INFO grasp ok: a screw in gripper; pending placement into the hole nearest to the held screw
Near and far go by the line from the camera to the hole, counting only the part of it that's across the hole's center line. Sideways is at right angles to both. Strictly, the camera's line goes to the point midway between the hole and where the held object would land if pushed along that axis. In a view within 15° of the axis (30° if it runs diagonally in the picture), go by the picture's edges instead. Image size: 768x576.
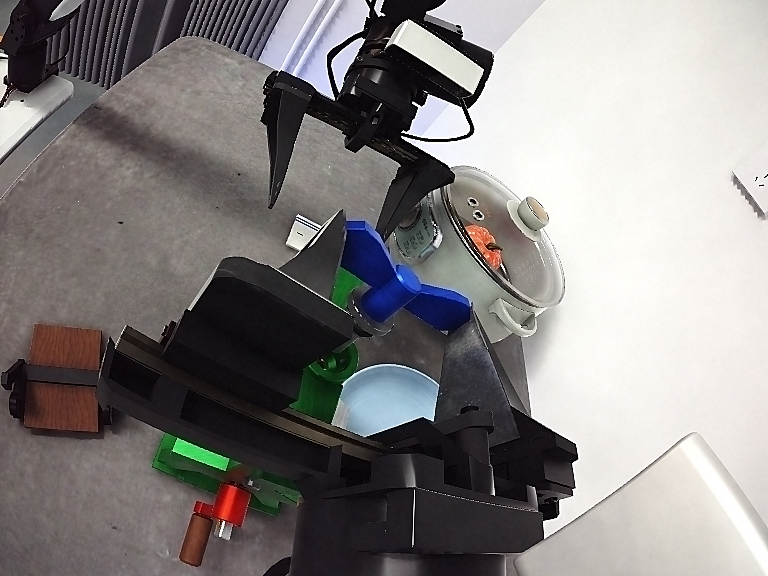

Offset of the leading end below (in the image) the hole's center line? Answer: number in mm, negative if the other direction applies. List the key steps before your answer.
Leading end at [331, 343], hole at [331, 351]
Gap along the axis ≈ 4.1 mm
Pushed straight in, it lands at [327, 346]
Its miss has a component of 6.6 px toward the top of the picture
Scale that way ≈ 2.09 px/mm
Offset = 6.6 / 2.09 = 3.2 mm
=> -3.2

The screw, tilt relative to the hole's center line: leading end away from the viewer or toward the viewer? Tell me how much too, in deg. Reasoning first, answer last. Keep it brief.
If it were straight, the screw would be seen about 36° from end-on
It's seen about 51° from end-on
Its rear end leans 51 - 36 = 15° away from the viewer, so its leading end points toward the viewer
=> Toward, 15°
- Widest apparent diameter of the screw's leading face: 25 px
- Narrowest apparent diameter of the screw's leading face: 16 px
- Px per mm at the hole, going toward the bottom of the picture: 2.1
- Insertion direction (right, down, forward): [-0.54, 0.50, 0.68]
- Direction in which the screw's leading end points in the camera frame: [-0.67, 0.58, 0.46]
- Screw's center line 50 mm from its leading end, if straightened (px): [390, 291]
